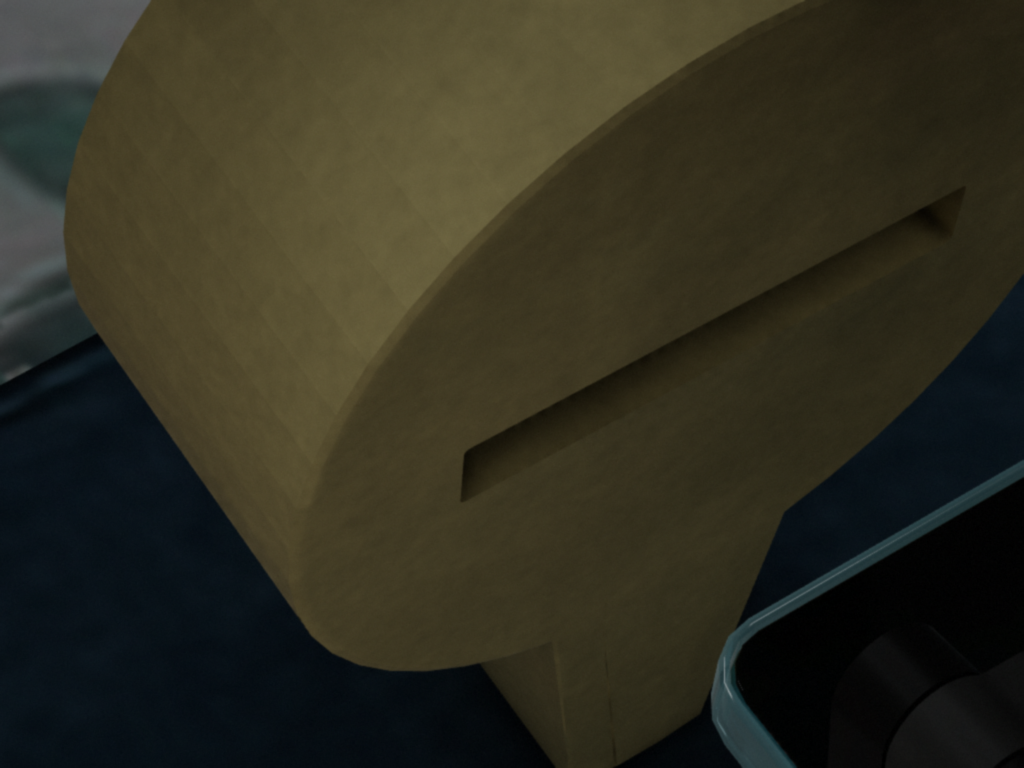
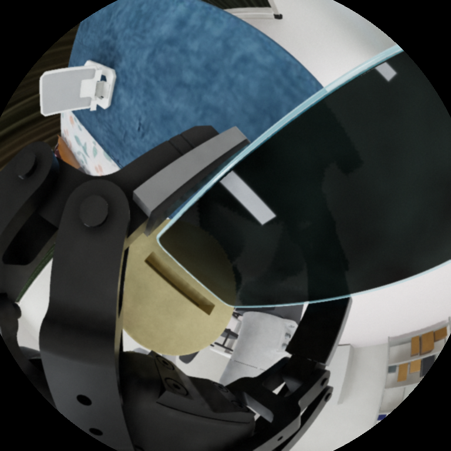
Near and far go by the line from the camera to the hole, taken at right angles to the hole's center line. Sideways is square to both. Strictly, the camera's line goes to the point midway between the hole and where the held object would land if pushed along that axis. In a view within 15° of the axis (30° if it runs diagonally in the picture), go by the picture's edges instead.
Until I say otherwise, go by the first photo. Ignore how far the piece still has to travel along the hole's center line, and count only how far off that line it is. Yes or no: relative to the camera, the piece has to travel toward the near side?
Yes
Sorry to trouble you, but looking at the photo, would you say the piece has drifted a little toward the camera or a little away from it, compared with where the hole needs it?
away
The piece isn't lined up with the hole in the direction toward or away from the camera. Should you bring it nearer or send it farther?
Nearer
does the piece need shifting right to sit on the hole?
no
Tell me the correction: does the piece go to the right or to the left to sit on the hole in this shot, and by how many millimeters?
To the left, 5.3 millimeters
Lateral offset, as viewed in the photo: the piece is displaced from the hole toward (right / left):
Right
